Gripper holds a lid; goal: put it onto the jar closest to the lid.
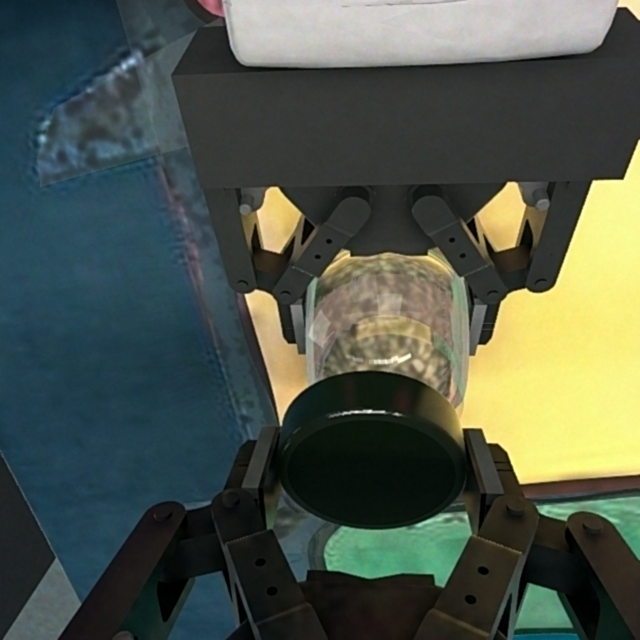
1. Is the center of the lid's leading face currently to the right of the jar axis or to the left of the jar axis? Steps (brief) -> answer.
Leading end at (370, 435), jar at (387, 386)
Gap along the axis ≈ 33.6 mm
Pushed straight on, it lands at (370, 387)
Its miss has a component of 16.5 px left
Scale that way ≈ 2.41 px/mm
Offset = 16.5 / 2.41 = 6.8 mm
=> left
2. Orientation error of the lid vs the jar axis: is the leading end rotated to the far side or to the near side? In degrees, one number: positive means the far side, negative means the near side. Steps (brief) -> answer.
If it were straight, the lid would be seen about 36° from end-on
It's seen about 49° from end-on
Its tail end leans 49 - 36 = 13° to the far side, so its leading end points to the near side
=> -13
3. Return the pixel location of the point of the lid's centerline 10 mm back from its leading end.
(370, 457)
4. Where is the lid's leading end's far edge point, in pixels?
(372, 490)
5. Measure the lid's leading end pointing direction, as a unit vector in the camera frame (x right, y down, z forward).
[0.08, -0.60, 0.80]
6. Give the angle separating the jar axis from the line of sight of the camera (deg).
31 degrees
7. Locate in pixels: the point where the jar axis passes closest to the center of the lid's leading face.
(389, 434)
